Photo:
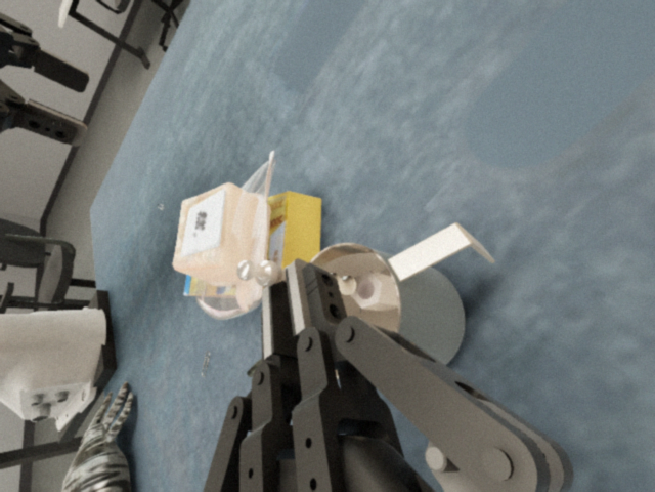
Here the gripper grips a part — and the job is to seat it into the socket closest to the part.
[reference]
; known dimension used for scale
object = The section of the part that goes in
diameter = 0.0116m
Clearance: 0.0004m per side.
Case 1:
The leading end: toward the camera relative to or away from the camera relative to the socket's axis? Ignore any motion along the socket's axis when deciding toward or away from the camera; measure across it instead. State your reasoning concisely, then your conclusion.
Leading end at [349, 285], socket at [365, 289]
Gap along the axis ≈ 12.9 mm
Pushed straight in, it lands at [360, 287]
Its miss has a component of 5.4 px away from the camera
Scale that way ≈ 1.33 px/mm
Offset = 5.4 / 1.33 = 4.1 mm
So: away
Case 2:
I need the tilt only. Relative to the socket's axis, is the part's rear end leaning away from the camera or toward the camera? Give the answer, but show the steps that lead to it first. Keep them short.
If it were straight, the part would be seen about 35° from end-on
It's seen about 34° from end-on
Its rear end leans 35 - 34 = 1° toward the camera, so its leading end points away from the camera
So: toward
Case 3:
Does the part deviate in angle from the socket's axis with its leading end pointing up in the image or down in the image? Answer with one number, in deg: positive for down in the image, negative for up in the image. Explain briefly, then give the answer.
Leading end at [349, 285]
50 mm back along its center line: [292, 277]
If it were straight, that would be at [290, 274]
The difference has a component of 2.4 px down in the image
At about 2.08 px/mm, that's 2.4 / 2.08 = 1.2 mm
Its rear end leans asin(1.2 / 50) = 1° that way, so its leading end points up in the image
So: -1
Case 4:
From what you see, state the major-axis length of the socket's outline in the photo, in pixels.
20 px
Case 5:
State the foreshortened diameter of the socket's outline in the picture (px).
17 px
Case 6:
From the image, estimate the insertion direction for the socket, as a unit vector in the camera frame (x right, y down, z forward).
[0.62, 0.21, 0.75]
